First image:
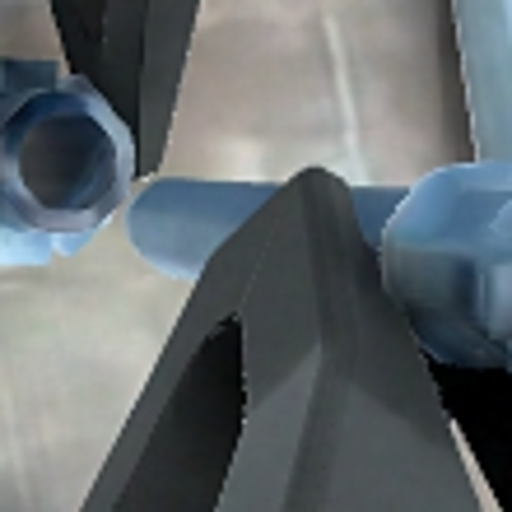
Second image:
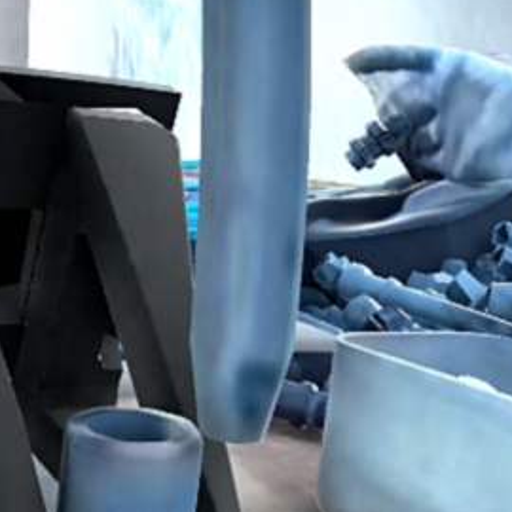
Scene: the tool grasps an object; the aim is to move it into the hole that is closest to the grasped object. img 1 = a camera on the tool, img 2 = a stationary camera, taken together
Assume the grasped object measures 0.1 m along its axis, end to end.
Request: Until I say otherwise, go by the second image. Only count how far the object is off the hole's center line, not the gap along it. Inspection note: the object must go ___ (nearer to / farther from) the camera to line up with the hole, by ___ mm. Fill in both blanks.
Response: Farther from, 3 mm
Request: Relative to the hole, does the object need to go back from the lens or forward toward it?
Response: Back from the lens, 3 mm.
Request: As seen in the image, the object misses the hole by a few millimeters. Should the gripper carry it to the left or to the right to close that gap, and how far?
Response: To the left, 10 mm
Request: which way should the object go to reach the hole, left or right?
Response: left
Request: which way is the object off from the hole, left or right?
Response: right
